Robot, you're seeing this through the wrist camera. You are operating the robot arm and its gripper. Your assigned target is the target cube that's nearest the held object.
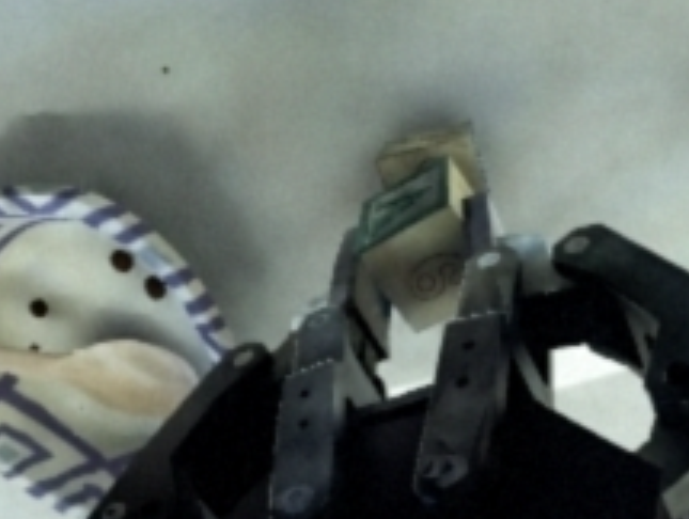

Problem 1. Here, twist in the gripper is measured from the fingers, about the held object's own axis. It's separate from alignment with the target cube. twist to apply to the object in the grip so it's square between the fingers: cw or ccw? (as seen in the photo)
cw
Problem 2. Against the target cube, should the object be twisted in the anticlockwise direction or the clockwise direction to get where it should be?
clockwise
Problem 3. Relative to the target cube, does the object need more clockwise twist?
Yes.
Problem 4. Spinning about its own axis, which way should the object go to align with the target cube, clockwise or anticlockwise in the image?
It should go clockwise.
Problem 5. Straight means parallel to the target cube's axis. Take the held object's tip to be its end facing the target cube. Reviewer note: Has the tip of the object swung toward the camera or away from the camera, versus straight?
The tip has swung 11° toward the camera.
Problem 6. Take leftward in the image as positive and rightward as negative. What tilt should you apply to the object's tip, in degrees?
-3°
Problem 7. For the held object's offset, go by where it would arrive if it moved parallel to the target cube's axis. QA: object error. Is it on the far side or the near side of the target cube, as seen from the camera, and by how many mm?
Far side, 6 mm
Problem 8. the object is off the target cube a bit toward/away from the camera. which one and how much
away, 6 mm
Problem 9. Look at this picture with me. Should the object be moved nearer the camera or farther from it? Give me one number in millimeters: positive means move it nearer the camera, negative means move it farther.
+6 mm
